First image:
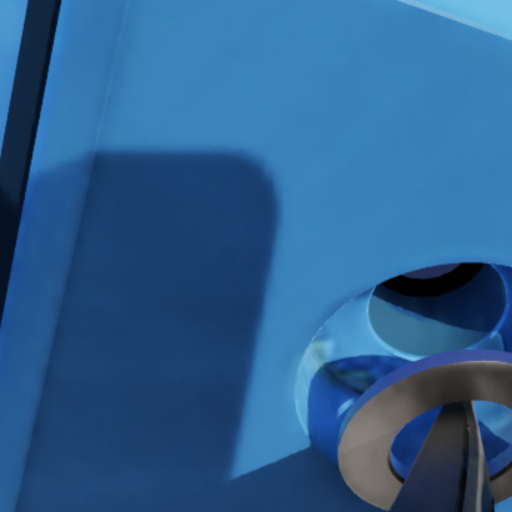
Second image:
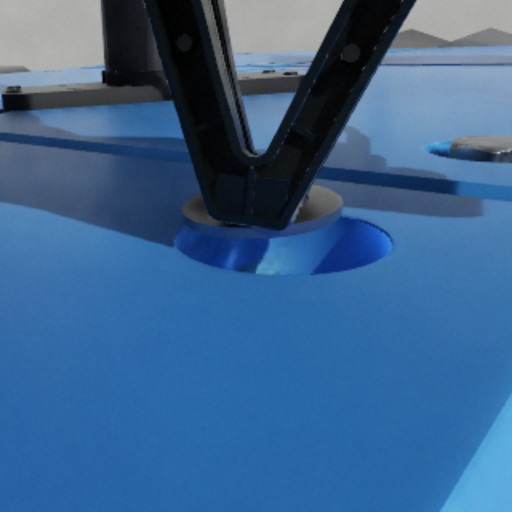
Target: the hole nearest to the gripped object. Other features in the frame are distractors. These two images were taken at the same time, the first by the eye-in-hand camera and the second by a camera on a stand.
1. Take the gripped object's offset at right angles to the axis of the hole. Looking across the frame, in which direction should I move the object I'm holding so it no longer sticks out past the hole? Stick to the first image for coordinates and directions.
To the right.
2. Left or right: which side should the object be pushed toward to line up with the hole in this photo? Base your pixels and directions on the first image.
right
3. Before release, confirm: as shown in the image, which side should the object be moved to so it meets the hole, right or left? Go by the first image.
Right
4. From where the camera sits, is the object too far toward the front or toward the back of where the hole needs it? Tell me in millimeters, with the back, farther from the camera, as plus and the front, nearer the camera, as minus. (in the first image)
+4 mm
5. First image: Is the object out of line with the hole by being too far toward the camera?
No
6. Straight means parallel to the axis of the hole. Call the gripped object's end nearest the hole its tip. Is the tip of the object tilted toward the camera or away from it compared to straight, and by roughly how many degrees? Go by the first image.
Toward the camera, 3.1°
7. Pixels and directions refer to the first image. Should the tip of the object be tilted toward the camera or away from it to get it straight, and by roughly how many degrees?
Away from the camera, 3.1°
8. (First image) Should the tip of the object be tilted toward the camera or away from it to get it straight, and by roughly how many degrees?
Away from the camera, 3.1°
